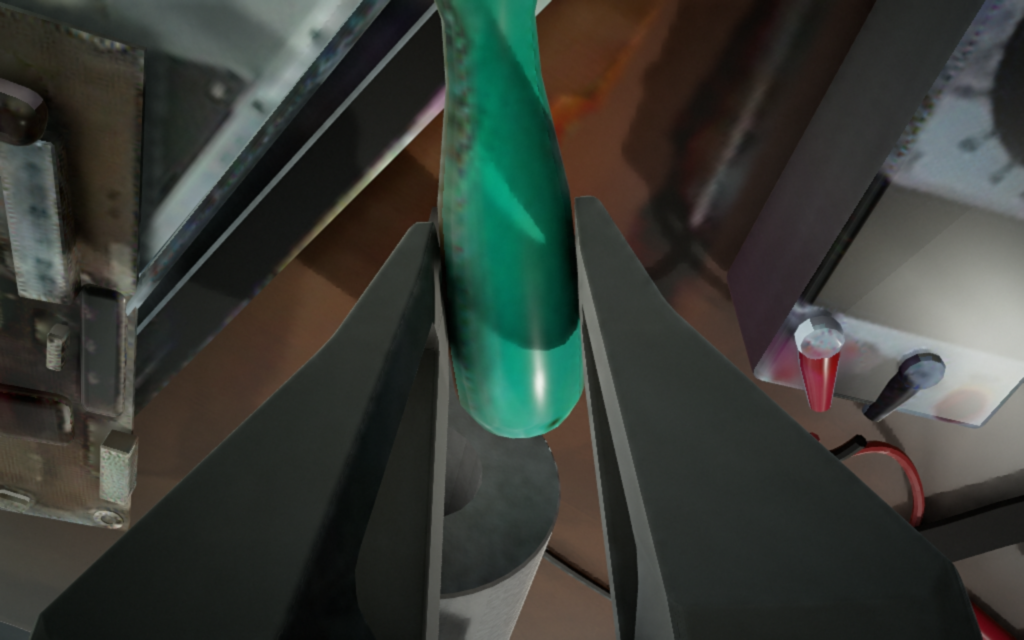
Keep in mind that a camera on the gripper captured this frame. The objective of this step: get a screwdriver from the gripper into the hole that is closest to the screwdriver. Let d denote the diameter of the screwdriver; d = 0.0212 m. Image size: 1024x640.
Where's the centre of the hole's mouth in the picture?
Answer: (417, 465)
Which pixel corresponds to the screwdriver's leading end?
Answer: (521, 410)
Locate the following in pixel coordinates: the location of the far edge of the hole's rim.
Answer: (432, 419)
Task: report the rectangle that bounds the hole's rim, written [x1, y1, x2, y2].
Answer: [349, 417, 482, 519]
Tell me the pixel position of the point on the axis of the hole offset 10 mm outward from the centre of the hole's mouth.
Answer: (425, 427)
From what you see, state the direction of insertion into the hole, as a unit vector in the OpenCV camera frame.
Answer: [-0.21, 0.75, 0.63]
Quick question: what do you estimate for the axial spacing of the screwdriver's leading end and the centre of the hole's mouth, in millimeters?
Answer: 18.9 mm
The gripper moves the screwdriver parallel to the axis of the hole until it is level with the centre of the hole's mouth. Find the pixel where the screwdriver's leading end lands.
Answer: (498, 482)
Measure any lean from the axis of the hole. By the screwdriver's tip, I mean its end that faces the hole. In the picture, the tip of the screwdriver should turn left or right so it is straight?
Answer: left
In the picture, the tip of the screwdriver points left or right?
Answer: right
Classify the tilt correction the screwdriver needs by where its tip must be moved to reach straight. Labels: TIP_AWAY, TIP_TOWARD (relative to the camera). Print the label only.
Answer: TIP_AWAY
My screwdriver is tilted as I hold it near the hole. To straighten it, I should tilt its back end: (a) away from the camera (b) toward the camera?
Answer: b
